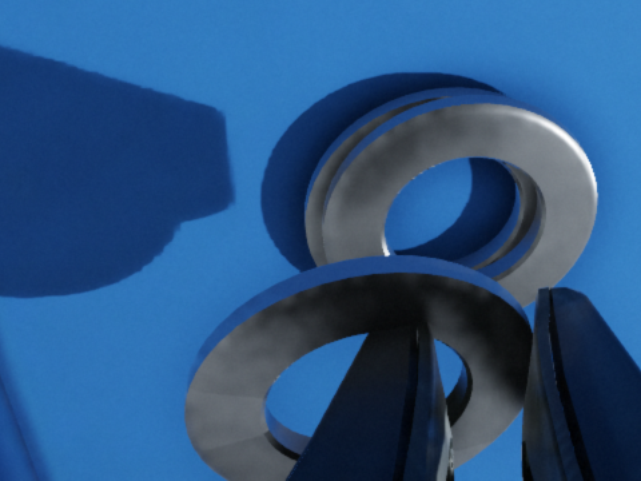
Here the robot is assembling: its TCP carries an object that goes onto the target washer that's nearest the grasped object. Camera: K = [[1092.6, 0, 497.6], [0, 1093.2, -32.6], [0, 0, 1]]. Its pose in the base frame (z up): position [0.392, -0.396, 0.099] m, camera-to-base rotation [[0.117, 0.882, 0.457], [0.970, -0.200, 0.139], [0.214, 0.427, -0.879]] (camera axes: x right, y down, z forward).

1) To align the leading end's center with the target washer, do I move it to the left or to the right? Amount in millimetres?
12 mm right
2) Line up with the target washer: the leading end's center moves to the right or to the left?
right
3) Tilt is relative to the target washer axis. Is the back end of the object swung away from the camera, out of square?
Yes
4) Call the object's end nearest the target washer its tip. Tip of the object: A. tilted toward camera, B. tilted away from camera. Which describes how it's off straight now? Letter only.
A
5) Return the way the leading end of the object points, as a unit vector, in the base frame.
[-0.13, 0.01, -0.99]
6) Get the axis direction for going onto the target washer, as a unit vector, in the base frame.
[0.00, 0.00, -1.00]
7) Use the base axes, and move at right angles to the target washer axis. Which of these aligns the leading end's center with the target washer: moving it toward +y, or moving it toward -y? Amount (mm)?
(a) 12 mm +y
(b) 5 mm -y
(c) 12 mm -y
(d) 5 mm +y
a
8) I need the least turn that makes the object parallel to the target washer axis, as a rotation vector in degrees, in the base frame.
[0, -7, 0]
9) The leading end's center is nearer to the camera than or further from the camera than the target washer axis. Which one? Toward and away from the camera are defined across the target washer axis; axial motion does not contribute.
nearer
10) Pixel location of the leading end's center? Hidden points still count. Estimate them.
[364, 375]
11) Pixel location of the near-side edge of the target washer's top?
[443, 110]
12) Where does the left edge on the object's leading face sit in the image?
[190, 420]
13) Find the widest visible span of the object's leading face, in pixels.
353
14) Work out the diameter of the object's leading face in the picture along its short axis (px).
218
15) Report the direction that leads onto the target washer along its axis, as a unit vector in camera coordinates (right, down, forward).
[-0.21, -0.43, 0.88]
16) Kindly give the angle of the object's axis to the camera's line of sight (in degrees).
53
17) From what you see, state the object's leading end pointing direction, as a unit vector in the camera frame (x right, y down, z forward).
[-0.22, -0.54, 0.81]
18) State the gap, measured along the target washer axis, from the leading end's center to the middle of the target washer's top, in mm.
21
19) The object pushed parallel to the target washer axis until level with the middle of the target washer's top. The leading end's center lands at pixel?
[342, 221]
